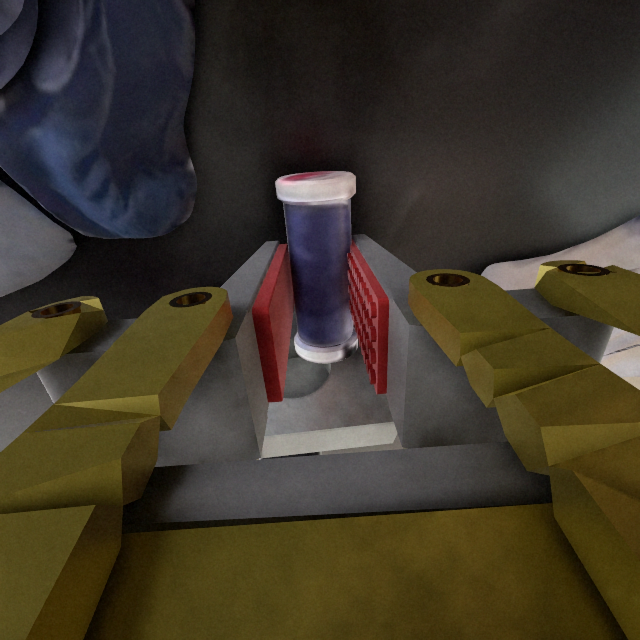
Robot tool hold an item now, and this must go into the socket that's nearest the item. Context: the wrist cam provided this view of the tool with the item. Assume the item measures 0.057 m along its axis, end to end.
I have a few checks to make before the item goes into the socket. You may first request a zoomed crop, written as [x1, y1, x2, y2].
[110, 130, 460, 480]
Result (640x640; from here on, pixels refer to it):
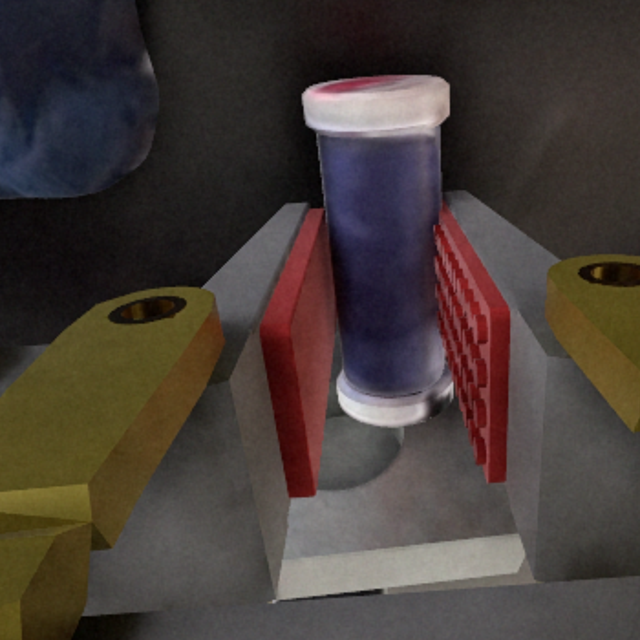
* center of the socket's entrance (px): (336, 432)
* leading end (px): (396, 396)
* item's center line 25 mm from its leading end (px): (389, 284)
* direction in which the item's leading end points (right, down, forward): [0.06, 0.85, 0.53]
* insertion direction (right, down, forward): [0.04, 0.60, 0.80]
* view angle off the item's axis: 53°
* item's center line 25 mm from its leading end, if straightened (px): (392, 316)
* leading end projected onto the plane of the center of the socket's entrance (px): (396, 407)
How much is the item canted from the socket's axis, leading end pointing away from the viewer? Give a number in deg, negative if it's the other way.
-21
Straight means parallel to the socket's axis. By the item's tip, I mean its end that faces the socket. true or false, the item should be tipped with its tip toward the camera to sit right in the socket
false
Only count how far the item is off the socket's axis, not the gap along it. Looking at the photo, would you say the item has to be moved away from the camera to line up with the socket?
No
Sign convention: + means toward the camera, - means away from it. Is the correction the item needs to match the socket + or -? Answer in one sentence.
The correction is +.
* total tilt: 21°
